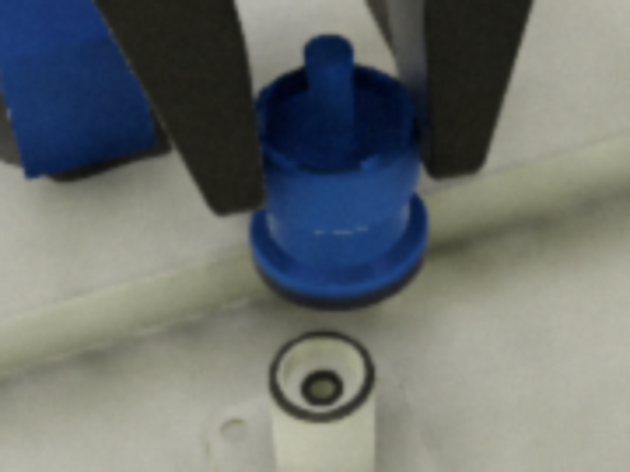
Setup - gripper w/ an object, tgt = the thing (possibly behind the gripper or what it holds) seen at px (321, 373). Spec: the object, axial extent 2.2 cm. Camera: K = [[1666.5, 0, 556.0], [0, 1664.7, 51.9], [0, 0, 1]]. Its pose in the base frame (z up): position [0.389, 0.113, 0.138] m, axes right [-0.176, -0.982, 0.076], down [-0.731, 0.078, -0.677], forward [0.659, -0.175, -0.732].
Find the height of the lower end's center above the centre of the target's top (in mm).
1.6 mm

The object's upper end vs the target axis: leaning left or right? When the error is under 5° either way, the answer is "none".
none

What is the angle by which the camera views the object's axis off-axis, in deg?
42°

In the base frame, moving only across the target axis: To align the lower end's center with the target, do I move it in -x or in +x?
-x

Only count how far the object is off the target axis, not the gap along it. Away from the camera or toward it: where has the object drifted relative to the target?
Away from it

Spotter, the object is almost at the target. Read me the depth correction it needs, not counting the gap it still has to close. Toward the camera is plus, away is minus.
+11.0 mm

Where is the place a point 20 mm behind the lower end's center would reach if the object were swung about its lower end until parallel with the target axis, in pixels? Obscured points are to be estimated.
(335, 88)

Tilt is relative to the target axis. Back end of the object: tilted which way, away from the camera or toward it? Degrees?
Away from the camera, 6°

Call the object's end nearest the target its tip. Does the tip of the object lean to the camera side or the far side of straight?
It leans to the camera side, by 6°.

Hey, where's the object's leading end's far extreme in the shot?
(337, 183)

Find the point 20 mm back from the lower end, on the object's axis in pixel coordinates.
(329, 68)

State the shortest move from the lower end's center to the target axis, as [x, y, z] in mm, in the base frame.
[-10.9, 2.5, 0.0]

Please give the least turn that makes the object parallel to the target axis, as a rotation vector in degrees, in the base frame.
[1, -6, 0]

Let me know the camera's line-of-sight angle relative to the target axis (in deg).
32°

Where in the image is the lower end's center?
(340, 247)

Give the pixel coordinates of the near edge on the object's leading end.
(343, 315)

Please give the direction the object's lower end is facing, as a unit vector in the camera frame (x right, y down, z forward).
[-0.04, 0.75, 0.66]

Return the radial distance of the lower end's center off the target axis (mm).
11.2 mm
